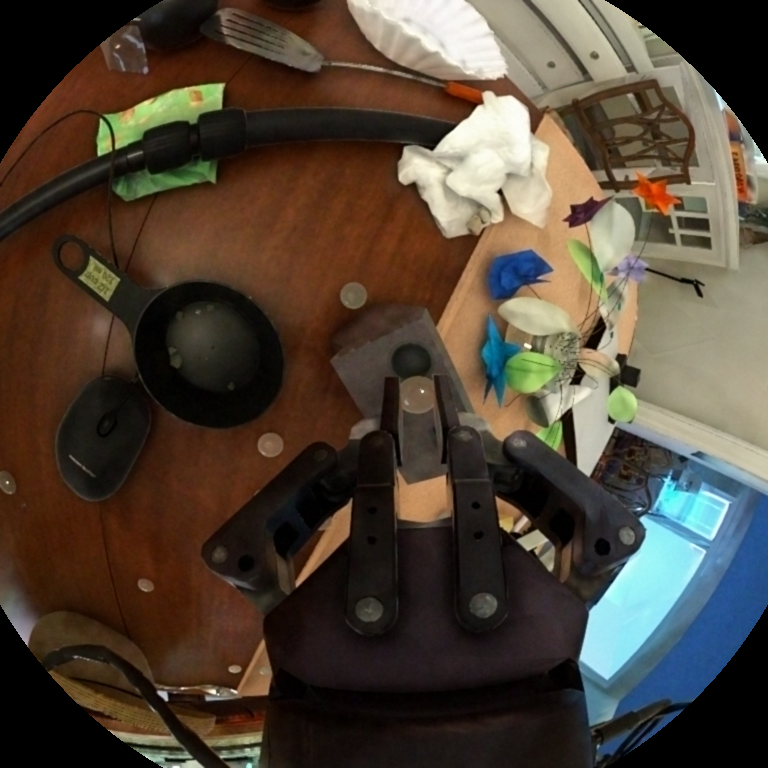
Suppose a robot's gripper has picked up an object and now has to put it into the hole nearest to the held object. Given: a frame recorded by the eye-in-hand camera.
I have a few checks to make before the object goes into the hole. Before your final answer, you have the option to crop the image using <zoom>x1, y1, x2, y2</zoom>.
<zoom>370, 310, 480, 420</zoom>
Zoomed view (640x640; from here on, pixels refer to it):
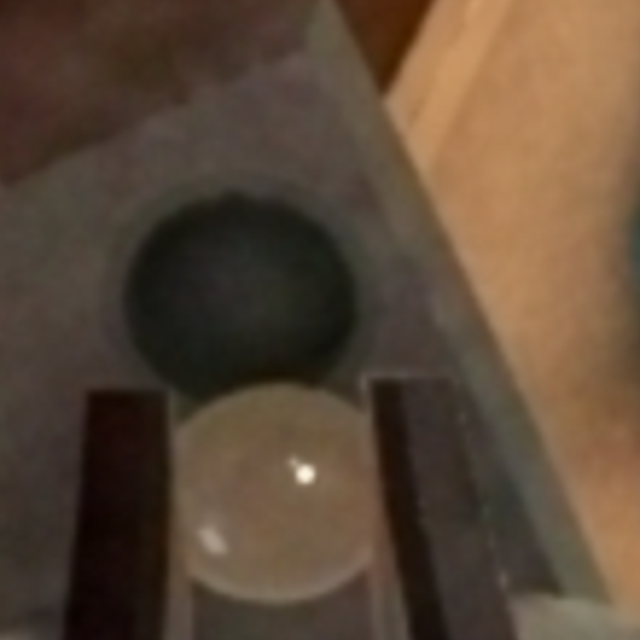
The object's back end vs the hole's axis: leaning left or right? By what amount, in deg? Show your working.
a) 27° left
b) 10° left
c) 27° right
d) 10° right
Leading end at (274, 466)
10 mm back along its center line: (278, 542)
If it were straight, that would be at (260, 526)
The difference has a component of 22.0 px right
At about 12.86 px/mm, that's 22.0 / 12.86 = 1.7 mm
Its back end leans asin(1.7 / 10) = 10° that way, so its leading end points left
=> d
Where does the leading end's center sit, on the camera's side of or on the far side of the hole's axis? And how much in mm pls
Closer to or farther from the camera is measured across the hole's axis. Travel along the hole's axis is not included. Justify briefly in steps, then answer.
Leading end at (274, 466), hole at (239, 304)
Gap along the axis ≈ 20.1 mm
Pushed straight in, it lands at (298, 367)
Its miss has a component of 44.1 px away from the camera
Scale that way ≈ 9.94 px/mm
Offset = 44.1 / 9.94 = 4.4 mm
=> Far side, 4.4 mm
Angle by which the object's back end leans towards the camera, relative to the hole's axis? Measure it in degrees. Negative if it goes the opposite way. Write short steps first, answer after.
Leading end at (274, 466)
10 mm back along its center line: (278, 542)
If it were straight, that would be at (260, 526)
The difference has a component of 11.9 px away from the camera
At about 11.15 px/mm, that's 11.9 / 11.15 = 1.1 mm
Its back end leans asin(1.1 / 10) = 6° that way, so its leading end points towards the camera
=> -6
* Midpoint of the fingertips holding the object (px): (274, 471)
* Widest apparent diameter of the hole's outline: 236 px
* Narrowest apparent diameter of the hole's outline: 214 px
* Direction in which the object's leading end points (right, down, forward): [0.06, -0.57, 0.82]
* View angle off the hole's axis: 23°
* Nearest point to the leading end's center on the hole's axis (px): (208, 397)
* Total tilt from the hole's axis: 12°
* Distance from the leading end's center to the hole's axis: 8.1 mm
